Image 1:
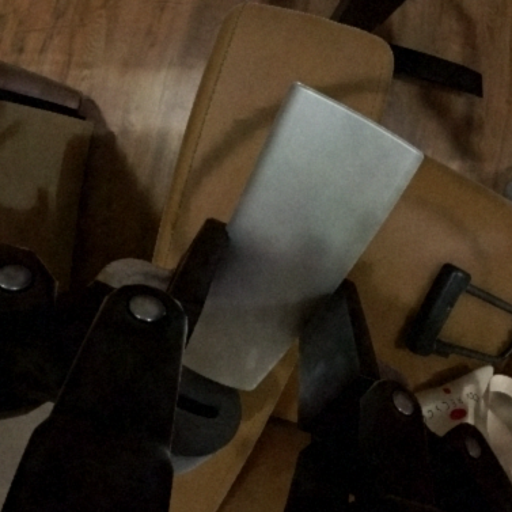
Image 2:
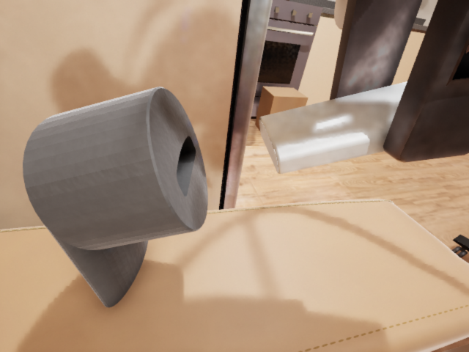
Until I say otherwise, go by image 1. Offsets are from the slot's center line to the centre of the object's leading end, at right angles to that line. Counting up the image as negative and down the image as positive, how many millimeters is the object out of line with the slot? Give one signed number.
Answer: +2.4 mm
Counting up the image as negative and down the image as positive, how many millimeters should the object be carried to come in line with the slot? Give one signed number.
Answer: -2.4 mm
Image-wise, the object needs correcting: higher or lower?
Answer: Higher
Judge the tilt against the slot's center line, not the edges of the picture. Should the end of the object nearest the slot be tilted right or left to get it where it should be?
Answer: left
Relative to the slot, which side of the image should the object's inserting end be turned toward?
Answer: Left
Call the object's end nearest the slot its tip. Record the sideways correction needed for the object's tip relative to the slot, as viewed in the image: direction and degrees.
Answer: Left, 1.5°
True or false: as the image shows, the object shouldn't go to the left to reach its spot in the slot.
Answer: False
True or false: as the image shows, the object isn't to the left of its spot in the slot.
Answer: True
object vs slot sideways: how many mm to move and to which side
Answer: 1.2 mm, left
